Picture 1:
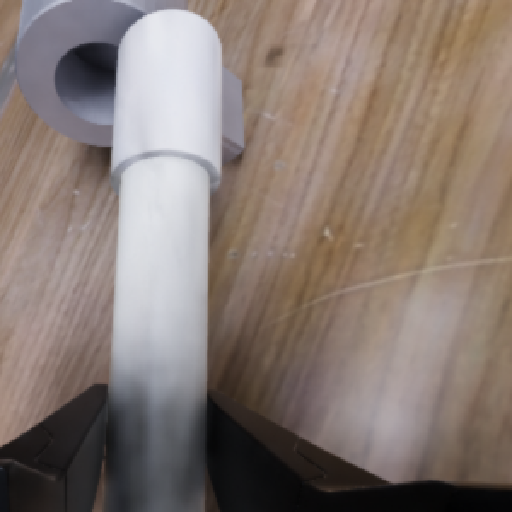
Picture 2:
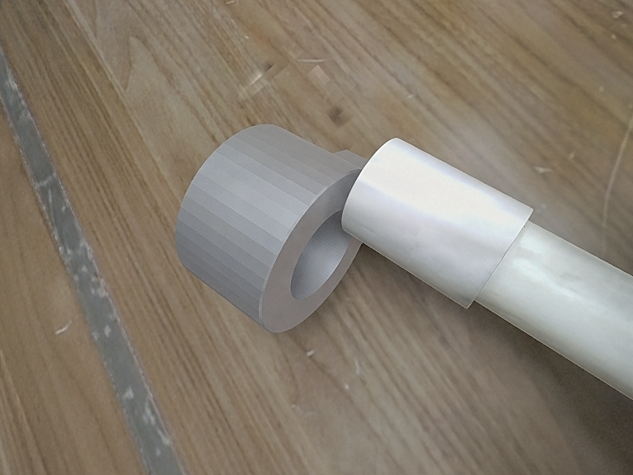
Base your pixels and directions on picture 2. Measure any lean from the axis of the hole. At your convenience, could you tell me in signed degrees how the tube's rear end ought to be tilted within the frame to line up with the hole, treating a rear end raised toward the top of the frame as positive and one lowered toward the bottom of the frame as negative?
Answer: +2°
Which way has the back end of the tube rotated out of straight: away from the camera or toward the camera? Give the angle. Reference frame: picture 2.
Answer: Away from the camera, 3°
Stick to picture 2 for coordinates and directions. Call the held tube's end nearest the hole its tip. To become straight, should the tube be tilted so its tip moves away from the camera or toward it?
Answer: It should be tilted so its tip moves away from the camera.
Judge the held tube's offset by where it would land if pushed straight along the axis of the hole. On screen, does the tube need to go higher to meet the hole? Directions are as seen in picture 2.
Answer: No
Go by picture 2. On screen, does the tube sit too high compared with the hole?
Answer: Yes
